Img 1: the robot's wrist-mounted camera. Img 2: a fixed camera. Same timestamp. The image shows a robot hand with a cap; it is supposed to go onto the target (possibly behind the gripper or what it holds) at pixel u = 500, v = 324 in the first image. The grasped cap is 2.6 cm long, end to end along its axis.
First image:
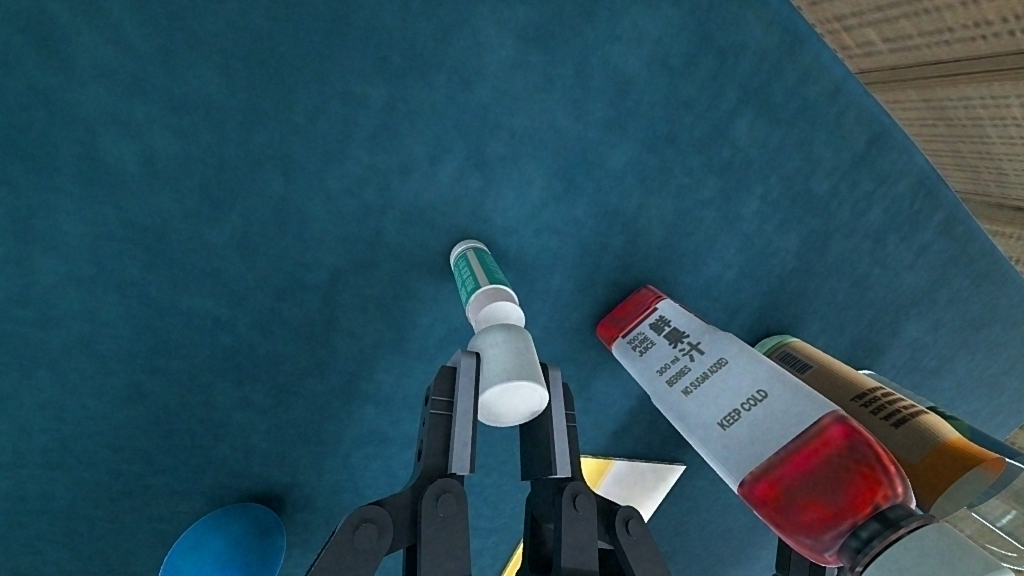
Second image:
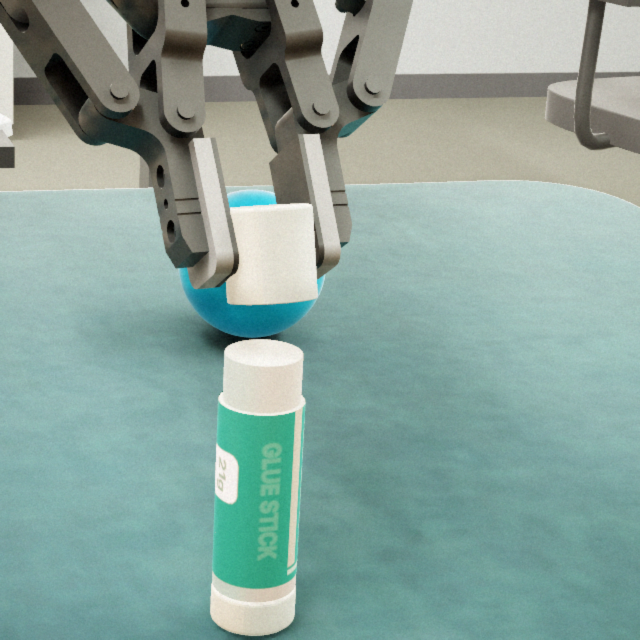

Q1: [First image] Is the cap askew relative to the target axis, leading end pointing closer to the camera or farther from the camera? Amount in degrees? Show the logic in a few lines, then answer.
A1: Leading end at (500, 346)
20 mm back along its center line: (508, 391)
If it were straight, that would be at (514, 380)
The difference has a component of 8.9 px farther from the camera
At about 2.26 px/mm, that's 8.9 / 2.26 = 3.9 mm
Its rear end leans asin(3.9 / 20) = 11° that way, so its leading end points closer to the camera
Answer: Closer, 11 degrees

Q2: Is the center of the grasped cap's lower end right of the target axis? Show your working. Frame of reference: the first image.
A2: Leading end at (500, 346), target at (500, 324)
Gap along the axis ≈ 14.3 mm
Pushed straight on, it lands at (492, 327)
Its miss has a component of 8.1 px left
Scale that way ≈ 2.4 px/mm
Offset = 8.1 / 2.4 = 3.4 mm
Answer: No

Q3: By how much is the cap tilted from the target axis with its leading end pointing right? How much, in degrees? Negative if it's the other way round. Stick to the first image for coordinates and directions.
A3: 9

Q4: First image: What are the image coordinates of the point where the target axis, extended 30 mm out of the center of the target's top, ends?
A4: (519, 368)

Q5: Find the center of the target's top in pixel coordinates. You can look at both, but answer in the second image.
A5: (264, 351)

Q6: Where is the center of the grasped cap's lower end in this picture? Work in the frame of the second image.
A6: (272, 300)

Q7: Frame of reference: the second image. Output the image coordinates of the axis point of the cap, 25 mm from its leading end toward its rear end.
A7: (267, 209)

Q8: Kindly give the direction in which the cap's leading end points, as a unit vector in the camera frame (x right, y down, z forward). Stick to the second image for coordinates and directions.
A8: [0.06, 0.99, 0.10]

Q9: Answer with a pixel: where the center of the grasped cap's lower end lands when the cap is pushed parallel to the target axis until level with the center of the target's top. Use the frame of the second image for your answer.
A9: (270, 348)
